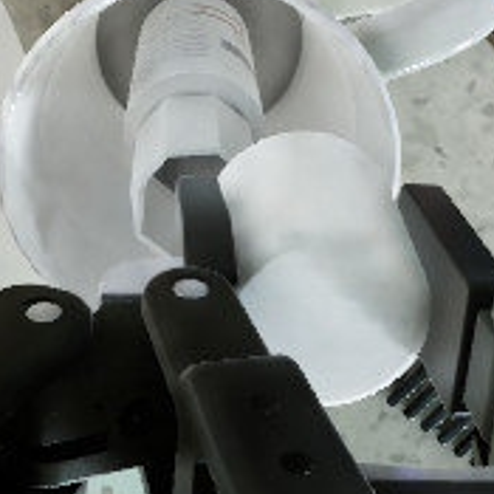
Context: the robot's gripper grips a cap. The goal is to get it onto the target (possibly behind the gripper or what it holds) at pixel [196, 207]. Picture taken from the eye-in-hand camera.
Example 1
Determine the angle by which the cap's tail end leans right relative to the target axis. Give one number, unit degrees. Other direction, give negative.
1
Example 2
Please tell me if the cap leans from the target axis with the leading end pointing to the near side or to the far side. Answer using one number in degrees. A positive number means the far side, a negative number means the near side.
-3
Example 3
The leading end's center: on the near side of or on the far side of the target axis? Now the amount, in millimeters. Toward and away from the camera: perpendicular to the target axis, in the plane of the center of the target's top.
Near side, 8 mm
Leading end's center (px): (297, 211)
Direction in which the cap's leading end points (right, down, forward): [-0.04, -0.34, 0.94]
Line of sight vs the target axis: 26 deg
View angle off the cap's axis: 30 deg
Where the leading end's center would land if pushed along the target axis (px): (285, 161)
